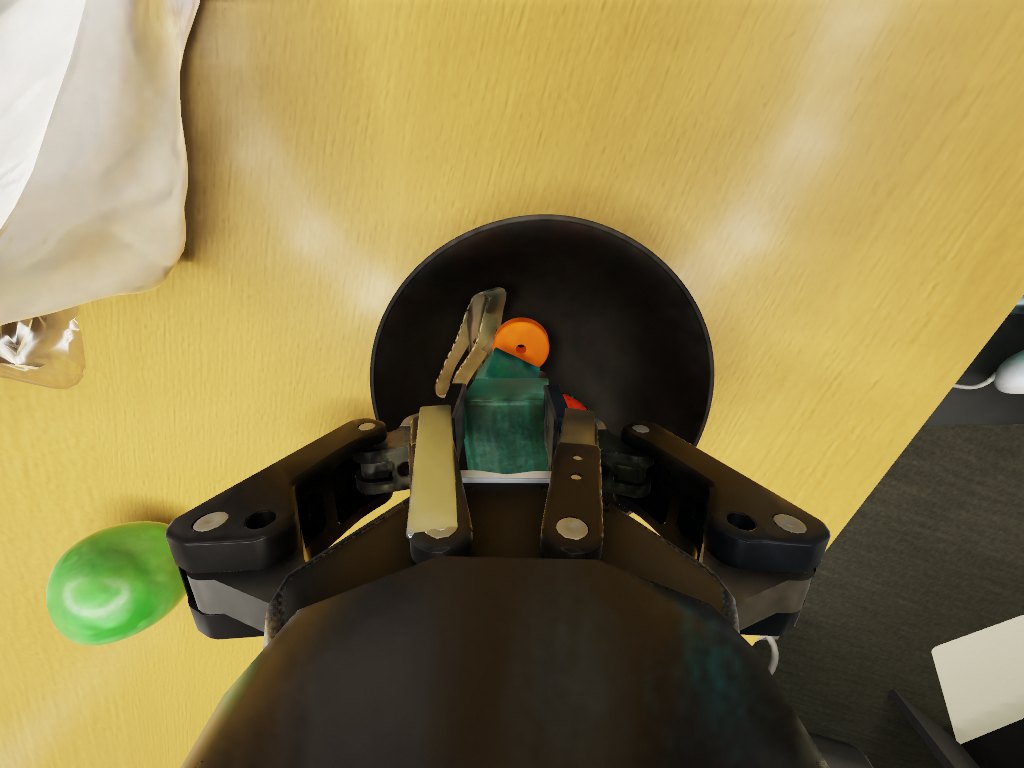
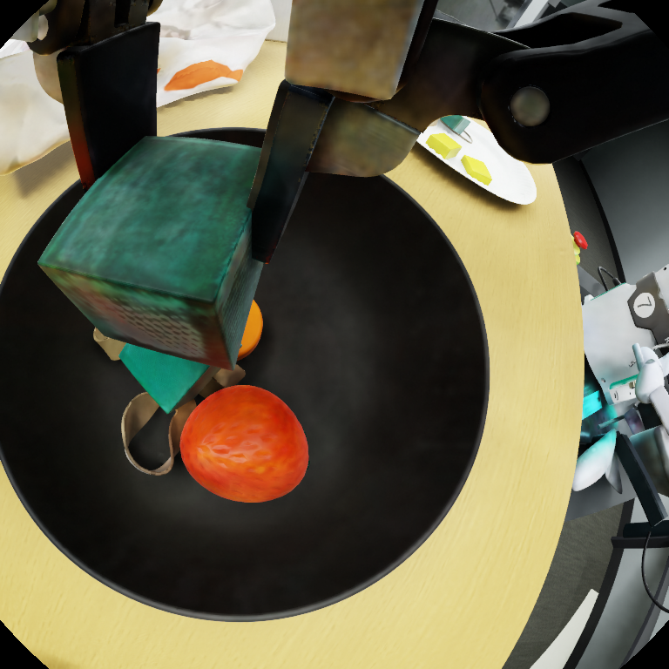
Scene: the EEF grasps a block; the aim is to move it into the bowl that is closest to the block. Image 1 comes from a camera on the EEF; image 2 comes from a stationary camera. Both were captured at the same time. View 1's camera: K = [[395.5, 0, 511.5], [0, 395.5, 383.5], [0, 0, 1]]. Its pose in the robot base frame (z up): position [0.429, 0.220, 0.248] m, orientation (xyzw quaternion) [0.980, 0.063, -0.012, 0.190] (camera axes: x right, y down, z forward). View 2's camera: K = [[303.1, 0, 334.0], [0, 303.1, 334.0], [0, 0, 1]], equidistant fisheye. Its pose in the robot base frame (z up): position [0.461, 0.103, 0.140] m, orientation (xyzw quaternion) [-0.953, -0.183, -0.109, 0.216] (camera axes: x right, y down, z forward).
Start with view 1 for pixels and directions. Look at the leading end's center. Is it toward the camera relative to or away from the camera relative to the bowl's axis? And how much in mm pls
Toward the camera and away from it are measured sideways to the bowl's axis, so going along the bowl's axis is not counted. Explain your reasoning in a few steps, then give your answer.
View 1: leading end at [514, 414], bowl at [537, 401]
View 2: leading end at [188, 284], bowl at [235, 290]
Let g be the gap along the axis, d the offset away from view 1's camera, and s the offset to the right in view 1
s ≈ -11.3 mm
In view 1 it looks 6.1 mm out along the axis: 0.41 g + 0.91 d + 0.06 s = 6.1
In view 2 it looks 1.7 mm out along the axis: 0.5 g - 0.81 d - 0.31 s = 1.7
Solving: g = 4.9 mm, d = 5.2 mm
Answer: 5.2 mm away

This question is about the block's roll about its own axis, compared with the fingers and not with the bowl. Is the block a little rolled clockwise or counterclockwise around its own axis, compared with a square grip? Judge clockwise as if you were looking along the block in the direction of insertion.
counterclockwise

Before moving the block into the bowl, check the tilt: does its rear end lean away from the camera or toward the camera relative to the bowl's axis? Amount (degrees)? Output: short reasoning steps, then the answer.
Leading end at [514, 414]
20 mm back along its center line: [509, 432]
If it were straight, that would be at [512, 433]
The difference has a component of 1.0 px toward the camera
At about 1.97 px/mm, that's 1.0 / 1.97 = 0.5 mm
Its rear end leans asin(0.5 / 20) = 1° that way, so its leading end points away from the camera
Answer: 1° toward

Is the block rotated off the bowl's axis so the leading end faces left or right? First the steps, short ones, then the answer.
Leading end at [514, 414]
20 mm back along its center line: [509, 432]
If it were straight, that would be at [512, 433]
The difference has a component of 2.6 px left
At about 2.24 px/mm, that's 2.6 / 2.24 = 1.2 mm
Its rear end leans asin(1.2 / 20) = 3° that way, so its leading end points right
Answer: right
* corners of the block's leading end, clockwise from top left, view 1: [475, 378], [548, 376], [551, 448], [482, 449]
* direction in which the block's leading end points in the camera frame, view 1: [0.11, -0.34, 0.93]
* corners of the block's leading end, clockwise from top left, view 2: [160, 221], [272, 241], [234, 371], [101, 337]
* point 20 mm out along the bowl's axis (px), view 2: [236, 243]
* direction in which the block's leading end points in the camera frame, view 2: [-0.24, 0.41, 0.88]
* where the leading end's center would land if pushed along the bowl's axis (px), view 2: [190, 293]
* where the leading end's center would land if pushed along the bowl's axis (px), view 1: [514, 409]

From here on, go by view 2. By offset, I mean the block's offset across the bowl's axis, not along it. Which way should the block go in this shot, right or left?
It should go right.

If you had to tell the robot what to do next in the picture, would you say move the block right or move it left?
I'd say move it right.
